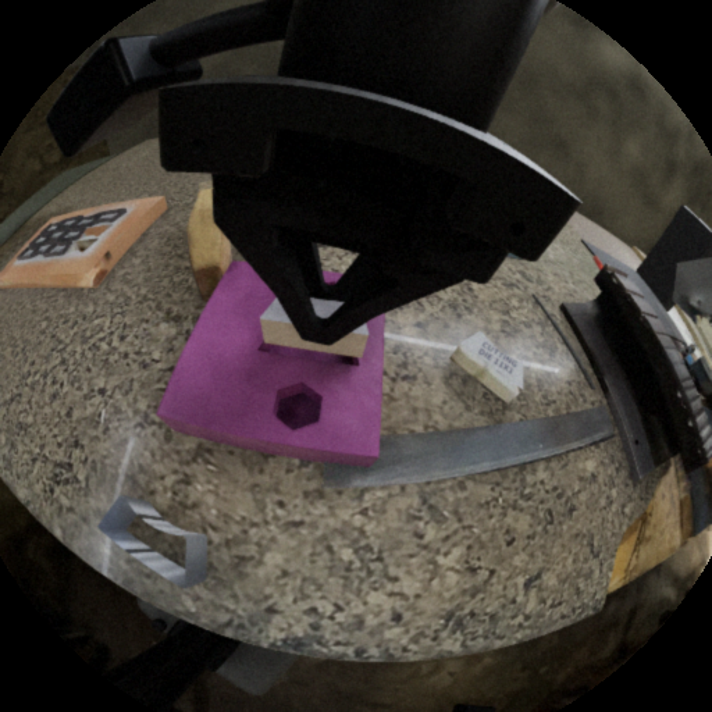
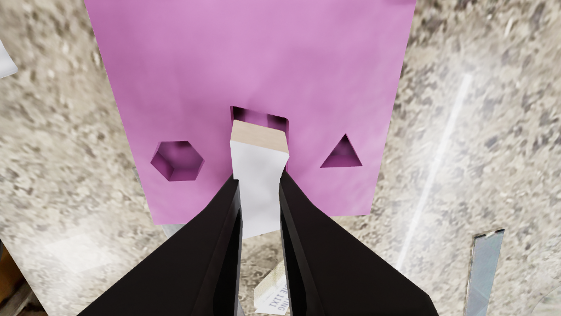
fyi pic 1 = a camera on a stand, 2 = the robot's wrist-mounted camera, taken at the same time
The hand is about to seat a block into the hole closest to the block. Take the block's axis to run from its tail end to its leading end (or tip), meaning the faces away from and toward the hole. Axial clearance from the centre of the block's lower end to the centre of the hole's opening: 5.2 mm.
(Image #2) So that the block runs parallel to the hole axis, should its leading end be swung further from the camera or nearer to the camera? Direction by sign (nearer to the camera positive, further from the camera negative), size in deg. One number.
0
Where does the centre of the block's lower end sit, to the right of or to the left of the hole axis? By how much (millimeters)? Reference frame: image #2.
left, 0.2 mm
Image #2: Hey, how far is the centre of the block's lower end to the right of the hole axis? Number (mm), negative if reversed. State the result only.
-0.2
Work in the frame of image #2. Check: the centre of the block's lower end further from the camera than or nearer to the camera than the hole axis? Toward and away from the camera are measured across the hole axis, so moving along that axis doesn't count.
further
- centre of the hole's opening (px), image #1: (311, 339)
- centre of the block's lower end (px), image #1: (316, 333)
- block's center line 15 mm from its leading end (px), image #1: (317, 313)
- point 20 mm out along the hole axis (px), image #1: (312, 312)
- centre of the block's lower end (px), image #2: (261, 169)
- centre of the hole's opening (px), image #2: (261, 159)
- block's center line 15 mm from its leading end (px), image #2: (262, 190)
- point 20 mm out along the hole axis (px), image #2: (262, 185)
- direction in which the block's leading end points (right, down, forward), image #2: [-0.07, -0.52, 0.85]
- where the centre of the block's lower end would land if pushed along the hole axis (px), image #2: (261, 163)
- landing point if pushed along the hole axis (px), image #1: (315, 340)
